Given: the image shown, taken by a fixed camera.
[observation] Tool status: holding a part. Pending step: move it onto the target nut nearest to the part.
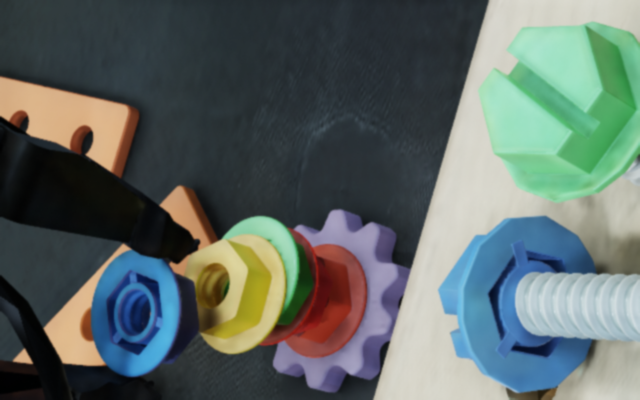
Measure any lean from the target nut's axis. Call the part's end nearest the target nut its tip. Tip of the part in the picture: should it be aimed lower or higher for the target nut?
lower
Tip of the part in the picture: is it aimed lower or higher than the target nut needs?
higher
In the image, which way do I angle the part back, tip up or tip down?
Tip down
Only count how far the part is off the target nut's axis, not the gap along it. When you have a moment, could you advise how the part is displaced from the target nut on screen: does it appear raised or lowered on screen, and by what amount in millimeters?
Lowered, 11.4 mm
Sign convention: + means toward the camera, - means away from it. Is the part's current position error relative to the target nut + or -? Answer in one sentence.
The error is -.
